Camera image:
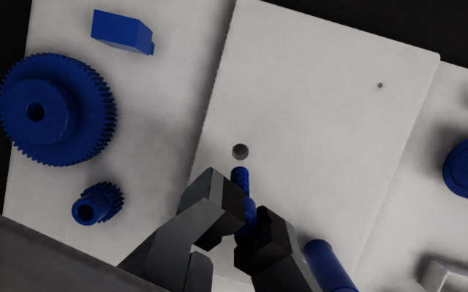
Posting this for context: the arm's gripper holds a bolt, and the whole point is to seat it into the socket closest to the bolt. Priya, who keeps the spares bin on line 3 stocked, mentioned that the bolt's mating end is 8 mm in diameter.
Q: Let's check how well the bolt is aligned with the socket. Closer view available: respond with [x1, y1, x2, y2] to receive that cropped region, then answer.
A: [190, 120, 290, 220]
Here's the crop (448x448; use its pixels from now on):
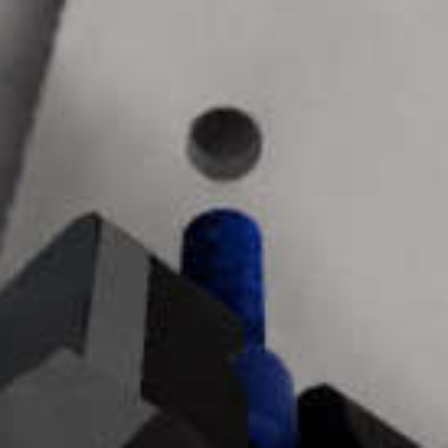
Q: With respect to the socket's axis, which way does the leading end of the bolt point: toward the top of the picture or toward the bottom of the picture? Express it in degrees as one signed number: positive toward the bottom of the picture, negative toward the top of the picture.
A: -23
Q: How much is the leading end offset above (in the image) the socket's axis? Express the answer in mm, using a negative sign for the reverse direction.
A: -6.1
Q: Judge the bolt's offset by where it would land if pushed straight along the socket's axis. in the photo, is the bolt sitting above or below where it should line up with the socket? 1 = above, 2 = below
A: 2
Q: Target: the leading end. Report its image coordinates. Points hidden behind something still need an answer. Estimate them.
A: (222, 238)
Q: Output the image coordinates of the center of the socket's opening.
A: (223, 144)
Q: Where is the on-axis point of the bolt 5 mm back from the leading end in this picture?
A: (221, 271)
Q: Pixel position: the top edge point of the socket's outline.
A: (223, 106)
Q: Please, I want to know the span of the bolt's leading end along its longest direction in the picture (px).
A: 80
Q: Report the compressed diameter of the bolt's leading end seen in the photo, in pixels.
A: 63
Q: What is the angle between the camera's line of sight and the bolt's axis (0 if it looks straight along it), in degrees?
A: 38
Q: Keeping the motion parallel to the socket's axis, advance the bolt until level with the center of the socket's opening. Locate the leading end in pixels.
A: (223, 193)
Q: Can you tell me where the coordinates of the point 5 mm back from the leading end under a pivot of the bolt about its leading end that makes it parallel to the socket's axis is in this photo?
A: (221, 252)
